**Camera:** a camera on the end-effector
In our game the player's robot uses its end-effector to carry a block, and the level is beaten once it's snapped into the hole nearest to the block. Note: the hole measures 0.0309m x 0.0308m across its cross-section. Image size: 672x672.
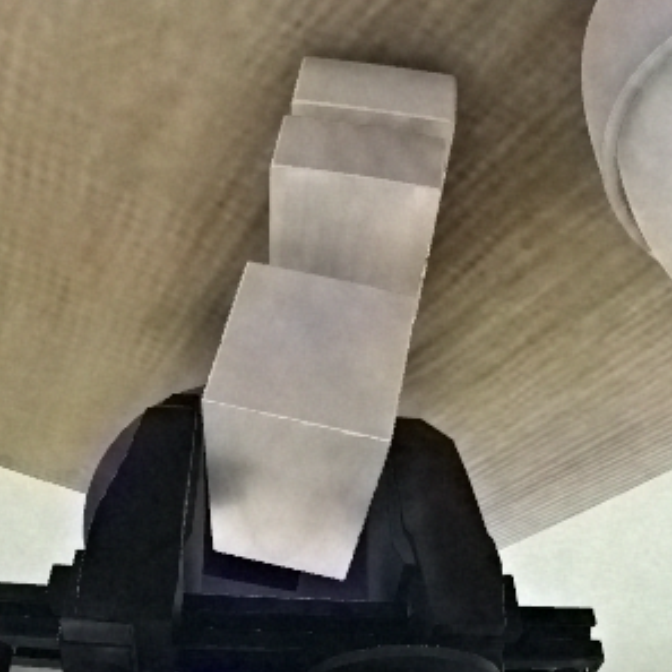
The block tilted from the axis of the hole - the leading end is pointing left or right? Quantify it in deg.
Left, 0.3 degrees

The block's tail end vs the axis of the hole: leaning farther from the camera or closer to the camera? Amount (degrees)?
Farther, 0.3 degrees

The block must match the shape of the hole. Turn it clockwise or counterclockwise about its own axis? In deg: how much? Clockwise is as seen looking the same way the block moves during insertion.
Counterclockwise, 2.5 degrees

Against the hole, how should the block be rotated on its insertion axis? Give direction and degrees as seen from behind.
Anticlockwise 2.5°

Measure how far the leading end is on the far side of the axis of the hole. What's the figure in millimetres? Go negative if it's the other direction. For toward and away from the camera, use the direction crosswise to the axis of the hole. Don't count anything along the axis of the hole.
1.6

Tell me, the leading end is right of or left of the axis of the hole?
Right

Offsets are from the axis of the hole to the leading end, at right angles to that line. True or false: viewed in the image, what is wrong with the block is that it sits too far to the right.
True

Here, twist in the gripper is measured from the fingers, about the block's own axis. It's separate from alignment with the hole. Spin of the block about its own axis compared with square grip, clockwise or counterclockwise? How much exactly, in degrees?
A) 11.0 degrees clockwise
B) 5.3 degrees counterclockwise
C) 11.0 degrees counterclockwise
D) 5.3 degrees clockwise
A

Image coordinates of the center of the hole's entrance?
(240, 515)

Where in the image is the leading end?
(293, 506)

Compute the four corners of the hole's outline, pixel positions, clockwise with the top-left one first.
(189, 444), (319, 467), (296, 592), (158, 565)

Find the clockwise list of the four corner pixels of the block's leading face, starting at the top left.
(244, 436), (368, 464), (344, 581), (212, 550)

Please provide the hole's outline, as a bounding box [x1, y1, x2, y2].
[158, 444, 319, 592]

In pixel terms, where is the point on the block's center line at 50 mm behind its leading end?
(309, 385)

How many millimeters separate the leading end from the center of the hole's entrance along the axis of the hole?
2.9 mm

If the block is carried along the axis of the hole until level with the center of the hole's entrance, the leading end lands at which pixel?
(292, 511)

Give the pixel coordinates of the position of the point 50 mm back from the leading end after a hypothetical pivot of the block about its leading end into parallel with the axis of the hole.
(307, 386)
